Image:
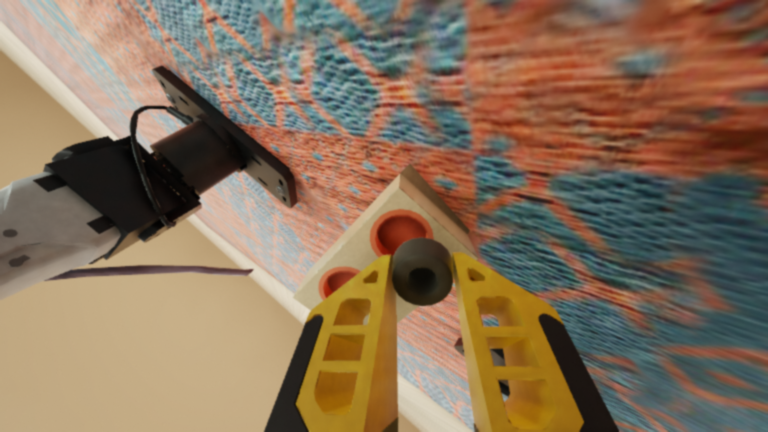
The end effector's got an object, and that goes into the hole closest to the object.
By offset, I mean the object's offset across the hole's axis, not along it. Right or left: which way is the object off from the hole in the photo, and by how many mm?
Right, 9 mm
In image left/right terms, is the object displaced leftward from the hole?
No
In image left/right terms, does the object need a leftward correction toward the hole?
Yes
